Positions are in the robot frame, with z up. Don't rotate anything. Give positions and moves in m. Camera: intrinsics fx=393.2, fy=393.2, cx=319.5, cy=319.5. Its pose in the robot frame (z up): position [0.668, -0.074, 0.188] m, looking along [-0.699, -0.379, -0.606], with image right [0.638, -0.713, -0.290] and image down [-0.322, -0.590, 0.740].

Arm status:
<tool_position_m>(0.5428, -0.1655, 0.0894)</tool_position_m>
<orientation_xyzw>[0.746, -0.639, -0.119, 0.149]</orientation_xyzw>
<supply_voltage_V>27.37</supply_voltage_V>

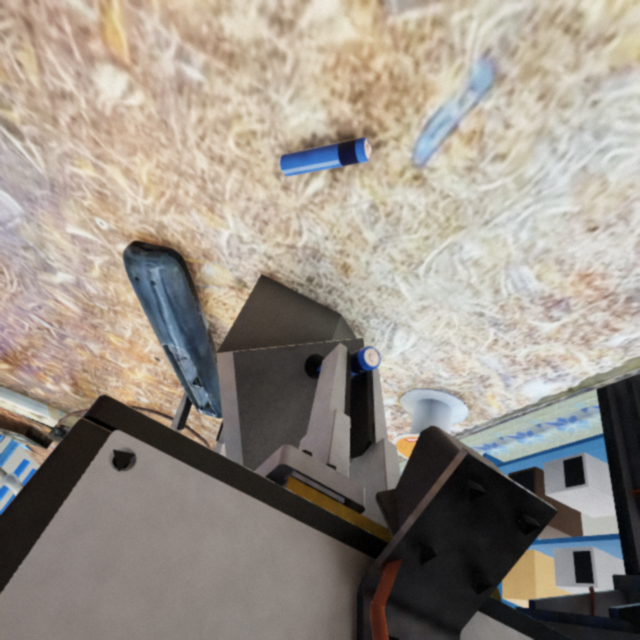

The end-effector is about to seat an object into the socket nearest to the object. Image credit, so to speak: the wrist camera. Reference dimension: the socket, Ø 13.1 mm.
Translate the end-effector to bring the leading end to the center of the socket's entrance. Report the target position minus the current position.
(-0.0036, 0.0043, -0.0031)
